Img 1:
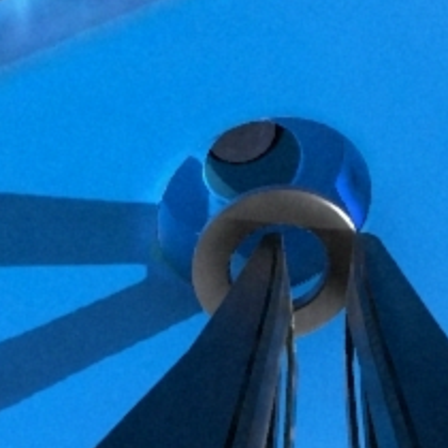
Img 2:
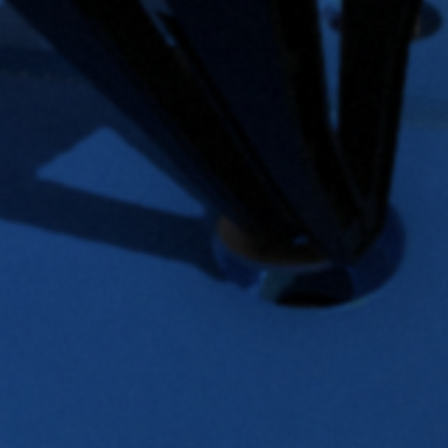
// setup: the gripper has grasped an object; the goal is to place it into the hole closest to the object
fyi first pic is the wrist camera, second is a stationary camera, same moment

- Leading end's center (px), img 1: (278, 260)
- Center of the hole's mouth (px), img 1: (269, 213)
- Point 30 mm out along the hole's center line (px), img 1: (316, 366)
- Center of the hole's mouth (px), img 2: (309, 234)
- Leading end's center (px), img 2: (294, 231)
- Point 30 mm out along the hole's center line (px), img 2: (310, 114)
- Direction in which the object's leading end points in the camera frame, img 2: [0.06, 0.93, 0.37]
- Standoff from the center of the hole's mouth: 0.0056 m
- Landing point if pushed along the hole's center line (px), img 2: (294, 251)
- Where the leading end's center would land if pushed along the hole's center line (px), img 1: (271, 237)
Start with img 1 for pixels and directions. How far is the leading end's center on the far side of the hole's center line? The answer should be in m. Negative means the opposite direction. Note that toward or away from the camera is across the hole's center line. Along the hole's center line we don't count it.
0.0056
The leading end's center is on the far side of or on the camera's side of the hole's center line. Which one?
Far side
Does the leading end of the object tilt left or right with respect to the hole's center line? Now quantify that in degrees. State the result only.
6° right
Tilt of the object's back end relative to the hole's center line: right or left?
Left
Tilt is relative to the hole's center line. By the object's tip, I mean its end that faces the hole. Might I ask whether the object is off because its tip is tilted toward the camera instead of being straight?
No
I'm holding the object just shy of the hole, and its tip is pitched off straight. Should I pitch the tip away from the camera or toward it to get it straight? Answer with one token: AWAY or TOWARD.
TOWARD
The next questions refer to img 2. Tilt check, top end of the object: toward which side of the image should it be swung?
Right
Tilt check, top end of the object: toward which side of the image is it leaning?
Left
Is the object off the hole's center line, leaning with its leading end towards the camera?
Yes
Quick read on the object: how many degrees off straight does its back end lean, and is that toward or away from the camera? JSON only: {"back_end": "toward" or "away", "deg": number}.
{"back_end": "away", "deg": 12}
